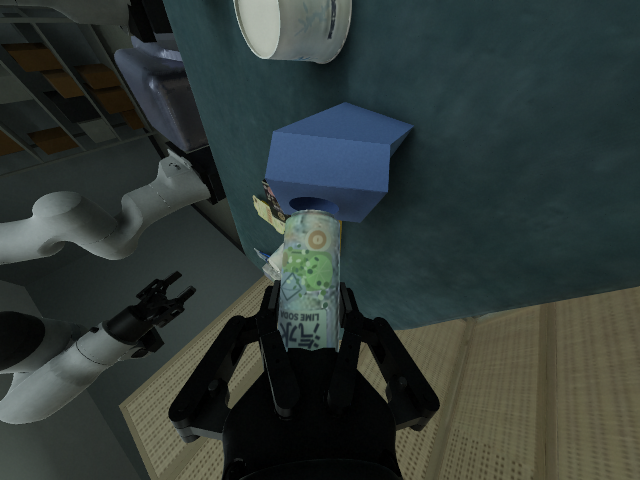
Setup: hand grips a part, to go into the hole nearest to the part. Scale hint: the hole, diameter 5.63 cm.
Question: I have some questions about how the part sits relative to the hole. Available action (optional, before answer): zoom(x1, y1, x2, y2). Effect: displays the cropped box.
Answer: zoom(150, 110, 450, 410)
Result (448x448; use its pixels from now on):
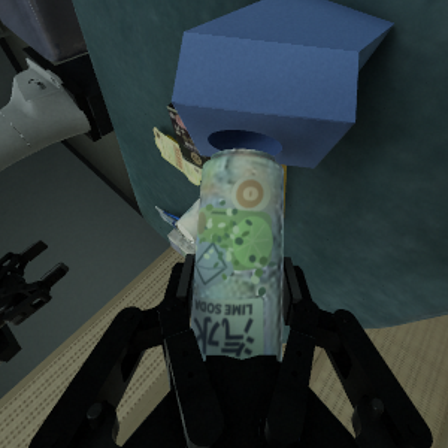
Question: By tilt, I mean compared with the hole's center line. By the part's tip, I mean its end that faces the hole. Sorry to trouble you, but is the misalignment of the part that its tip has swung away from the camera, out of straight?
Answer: Yes
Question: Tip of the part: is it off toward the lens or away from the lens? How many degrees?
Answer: Away from the lens, 2°
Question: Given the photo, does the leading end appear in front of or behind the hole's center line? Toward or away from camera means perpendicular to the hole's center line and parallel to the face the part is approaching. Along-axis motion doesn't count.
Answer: in front
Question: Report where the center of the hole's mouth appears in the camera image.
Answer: [245, 145]
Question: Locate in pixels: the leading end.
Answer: [243, 159]
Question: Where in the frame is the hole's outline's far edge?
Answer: [243, 156]
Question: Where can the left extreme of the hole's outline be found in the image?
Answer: [207, 140]
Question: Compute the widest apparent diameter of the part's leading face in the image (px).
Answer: 65 px
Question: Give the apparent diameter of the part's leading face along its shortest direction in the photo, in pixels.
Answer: 21 px
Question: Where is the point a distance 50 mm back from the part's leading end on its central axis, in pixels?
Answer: [240, 233]
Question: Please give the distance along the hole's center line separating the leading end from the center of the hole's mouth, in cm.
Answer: 1.65 cm
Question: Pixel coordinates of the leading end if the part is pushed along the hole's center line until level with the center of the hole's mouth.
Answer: [246, 136]
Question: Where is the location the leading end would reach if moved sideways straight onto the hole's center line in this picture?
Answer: [242, 166]
